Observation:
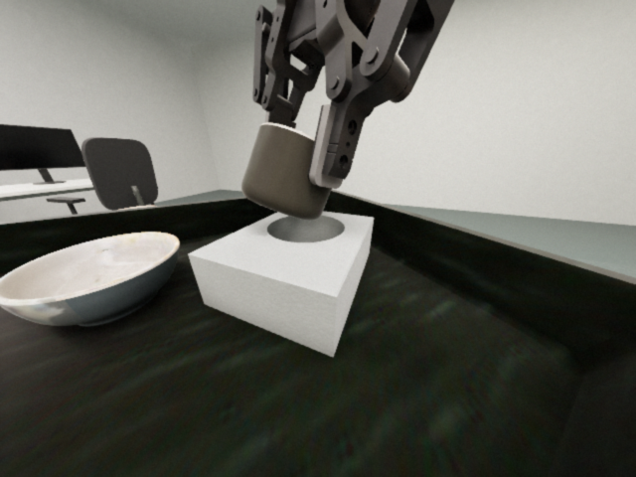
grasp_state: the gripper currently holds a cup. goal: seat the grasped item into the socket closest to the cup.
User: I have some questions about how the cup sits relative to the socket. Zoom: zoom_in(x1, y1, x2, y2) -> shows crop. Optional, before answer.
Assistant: zoom_in(180, 100, 400, 320)
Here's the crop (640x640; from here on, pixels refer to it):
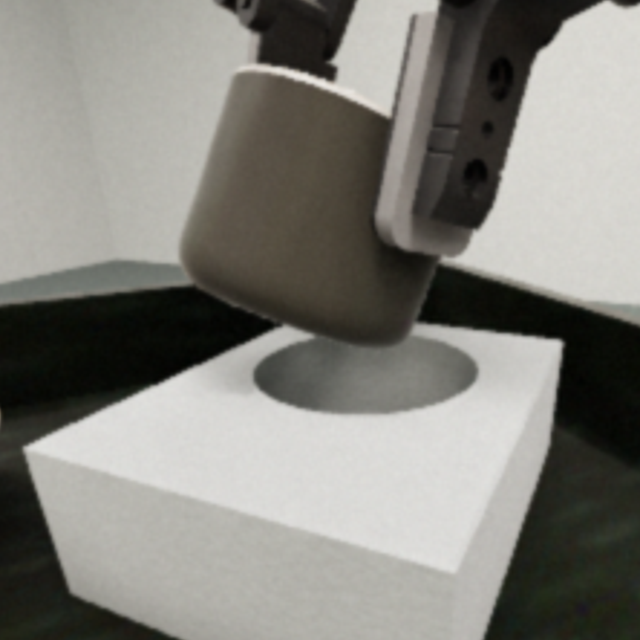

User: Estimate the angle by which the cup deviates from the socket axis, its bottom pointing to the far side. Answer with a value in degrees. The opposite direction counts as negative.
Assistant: -11

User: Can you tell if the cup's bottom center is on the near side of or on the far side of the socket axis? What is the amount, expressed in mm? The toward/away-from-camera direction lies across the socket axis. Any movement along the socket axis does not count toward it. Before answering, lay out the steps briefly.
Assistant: Bottom at (291, 316), socket at (367, 366)
Gap along the axis ≈ 14.3 mm
Pushed straight in, it lands at (296, 371)
Its miss has a component of 2.3 px to the near side
Scale that way ≈ 1.4 px/mm
Offset = 2.3 / 1.4 = 1.6 mm
So: near side, 1.6 mm

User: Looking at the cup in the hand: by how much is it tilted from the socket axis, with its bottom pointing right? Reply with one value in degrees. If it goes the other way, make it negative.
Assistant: -23

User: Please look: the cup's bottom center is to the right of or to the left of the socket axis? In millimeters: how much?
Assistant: left, 18.2 mm

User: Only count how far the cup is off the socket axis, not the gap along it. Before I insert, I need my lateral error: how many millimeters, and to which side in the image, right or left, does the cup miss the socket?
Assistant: 18.2 mm, left

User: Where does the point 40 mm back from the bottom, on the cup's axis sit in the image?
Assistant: (347, 152)

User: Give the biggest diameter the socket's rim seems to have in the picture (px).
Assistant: 225 px

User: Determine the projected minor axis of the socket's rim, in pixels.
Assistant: 82 px

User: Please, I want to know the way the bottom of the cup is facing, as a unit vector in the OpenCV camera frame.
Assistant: [-0.36, 0.92, 0.17]

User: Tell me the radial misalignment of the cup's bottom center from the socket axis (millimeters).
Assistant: 18.2 mm
